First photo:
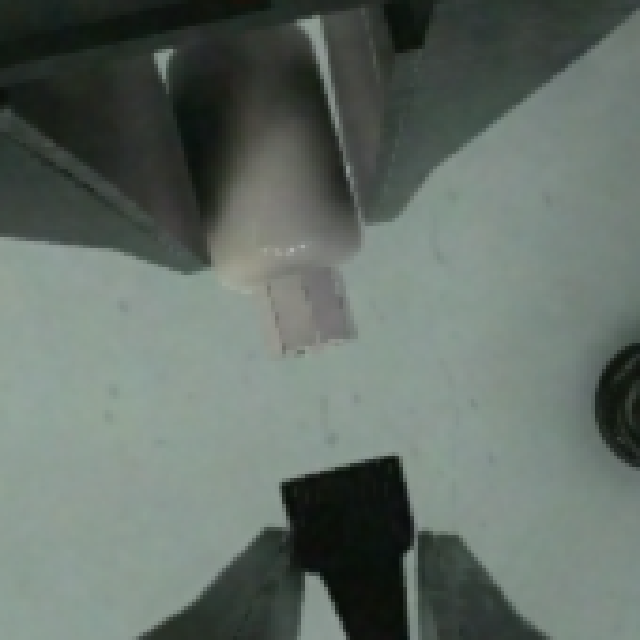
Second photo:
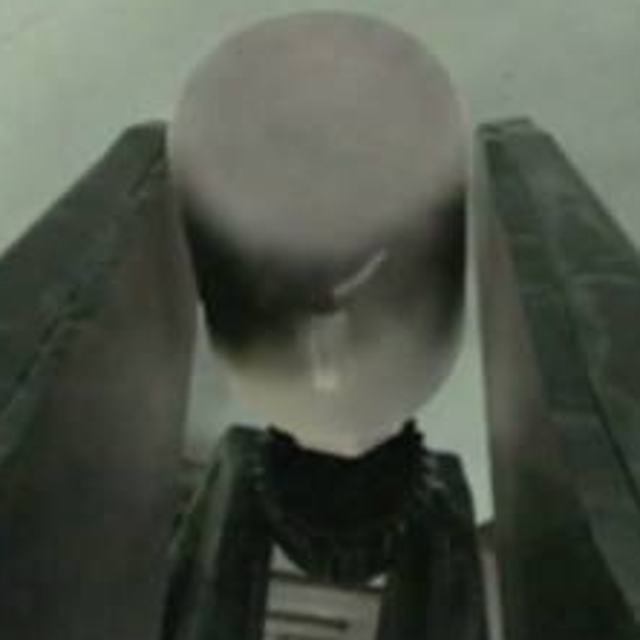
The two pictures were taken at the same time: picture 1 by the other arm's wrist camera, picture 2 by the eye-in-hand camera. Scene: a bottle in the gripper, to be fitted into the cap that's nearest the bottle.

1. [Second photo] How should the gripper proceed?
It's lined up and straight, so slide it straight in.
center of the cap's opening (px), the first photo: (338, 467)
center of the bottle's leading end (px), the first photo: (314, 349)
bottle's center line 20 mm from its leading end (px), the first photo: (276, 201)
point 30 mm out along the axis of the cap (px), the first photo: (285, 243)
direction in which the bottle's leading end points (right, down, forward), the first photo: [0.25, 0.96, -0.09]
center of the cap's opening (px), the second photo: (343, 460)
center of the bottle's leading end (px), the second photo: (343, 390)
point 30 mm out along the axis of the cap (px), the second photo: (333, 305)
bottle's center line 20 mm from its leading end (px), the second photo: (332, 275)
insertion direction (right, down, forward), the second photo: [0.01, 0.58, 0.82]
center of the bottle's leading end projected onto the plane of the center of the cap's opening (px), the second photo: (348, 465)
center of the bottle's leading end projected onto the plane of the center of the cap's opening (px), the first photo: (342, 466)

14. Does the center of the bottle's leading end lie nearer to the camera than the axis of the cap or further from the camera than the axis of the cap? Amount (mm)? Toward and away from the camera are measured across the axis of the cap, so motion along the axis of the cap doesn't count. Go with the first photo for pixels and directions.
0.4 mm nearer
